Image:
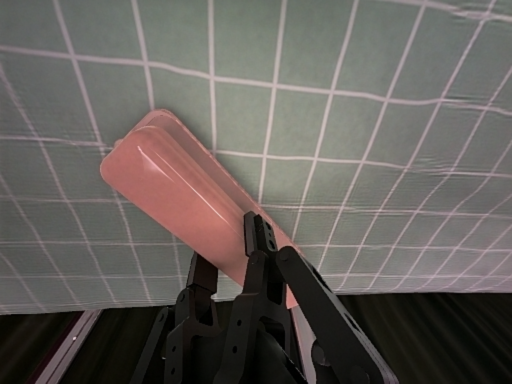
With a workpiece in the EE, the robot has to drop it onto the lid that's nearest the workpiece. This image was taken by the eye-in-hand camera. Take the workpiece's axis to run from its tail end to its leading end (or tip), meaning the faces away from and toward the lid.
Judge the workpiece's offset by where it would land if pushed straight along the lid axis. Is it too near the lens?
No
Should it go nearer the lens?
Yes
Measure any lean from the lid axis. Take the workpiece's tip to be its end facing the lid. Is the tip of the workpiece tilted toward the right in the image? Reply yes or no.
yes
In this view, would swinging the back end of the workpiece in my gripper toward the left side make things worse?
Yes
